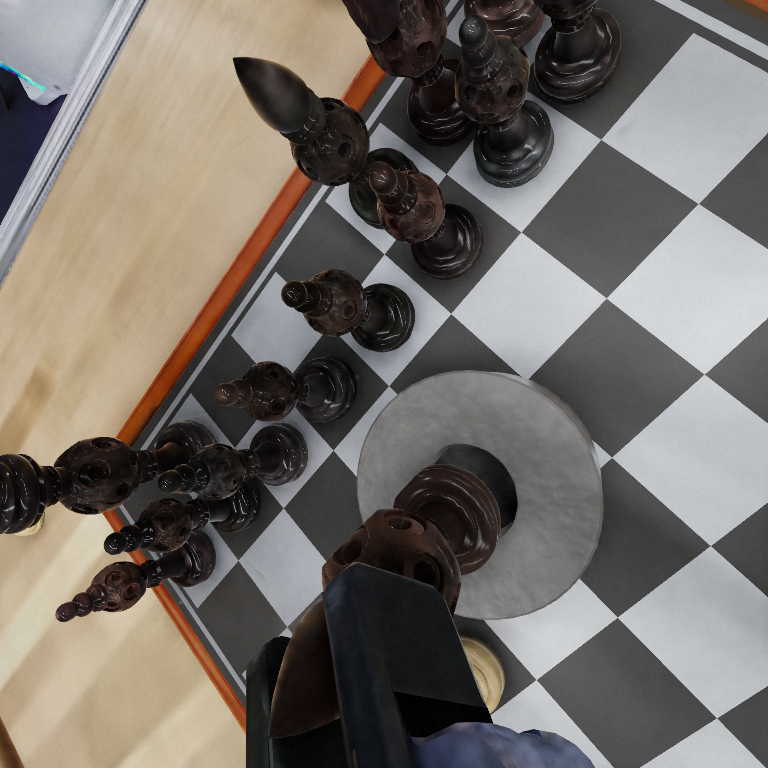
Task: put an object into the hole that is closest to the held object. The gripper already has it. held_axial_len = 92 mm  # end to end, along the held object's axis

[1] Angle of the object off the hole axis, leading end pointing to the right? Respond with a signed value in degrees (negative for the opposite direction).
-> -2

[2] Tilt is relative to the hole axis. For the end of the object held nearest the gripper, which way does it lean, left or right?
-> right

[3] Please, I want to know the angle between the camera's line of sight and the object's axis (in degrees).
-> 22°

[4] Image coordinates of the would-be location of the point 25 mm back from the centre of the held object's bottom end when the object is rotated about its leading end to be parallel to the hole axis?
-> (423, 540)

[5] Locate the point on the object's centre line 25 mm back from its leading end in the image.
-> (426, 544)

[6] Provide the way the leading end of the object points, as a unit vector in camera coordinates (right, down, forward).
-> [0.37, -0.04, 0.93]

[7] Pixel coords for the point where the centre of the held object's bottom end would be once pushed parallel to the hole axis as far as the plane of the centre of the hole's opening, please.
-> (458, 507)

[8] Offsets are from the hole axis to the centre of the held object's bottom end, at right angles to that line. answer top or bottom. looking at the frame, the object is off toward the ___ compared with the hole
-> bottom

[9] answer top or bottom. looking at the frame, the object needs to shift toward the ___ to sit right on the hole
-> top

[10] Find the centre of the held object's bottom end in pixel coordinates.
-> (450, 514)

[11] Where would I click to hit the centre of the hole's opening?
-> (466, 494)

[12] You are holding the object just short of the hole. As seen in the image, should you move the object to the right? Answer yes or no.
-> Yes

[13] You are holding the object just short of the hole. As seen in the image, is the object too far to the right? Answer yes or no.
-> No

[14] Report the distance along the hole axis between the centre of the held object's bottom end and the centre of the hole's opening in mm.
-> 9.2 mm

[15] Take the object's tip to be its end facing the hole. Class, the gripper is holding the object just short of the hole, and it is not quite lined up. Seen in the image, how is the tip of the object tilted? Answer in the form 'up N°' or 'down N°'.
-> up 2°

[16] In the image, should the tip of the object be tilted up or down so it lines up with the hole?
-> down
